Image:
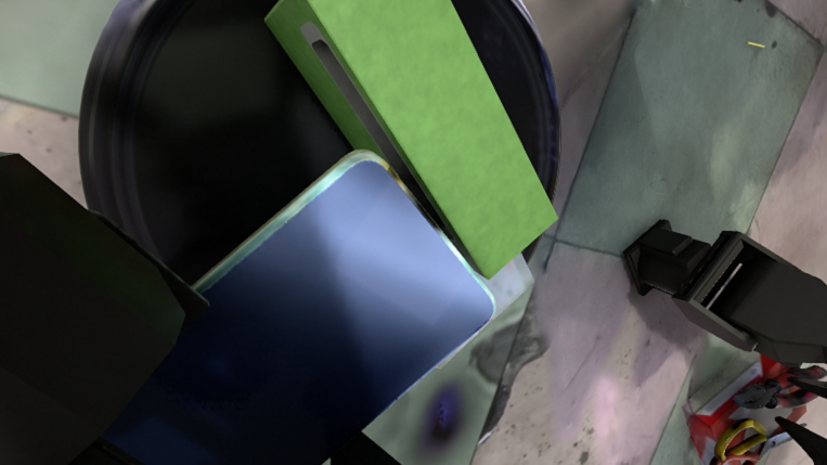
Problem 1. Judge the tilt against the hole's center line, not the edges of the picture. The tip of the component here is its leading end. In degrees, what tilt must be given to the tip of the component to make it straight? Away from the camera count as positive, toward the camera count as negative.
+8.2°
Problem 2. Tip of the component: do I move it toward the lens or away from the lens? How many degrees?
Away from the lens, 8.2°
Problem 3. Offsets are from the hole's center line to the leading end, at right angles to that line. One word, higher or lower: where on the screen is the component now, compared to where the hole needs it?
lower
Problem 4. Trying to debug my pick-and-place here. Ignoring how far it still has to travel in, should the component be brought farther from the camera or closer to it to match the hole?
Farther
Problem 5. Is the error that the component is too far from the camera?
No
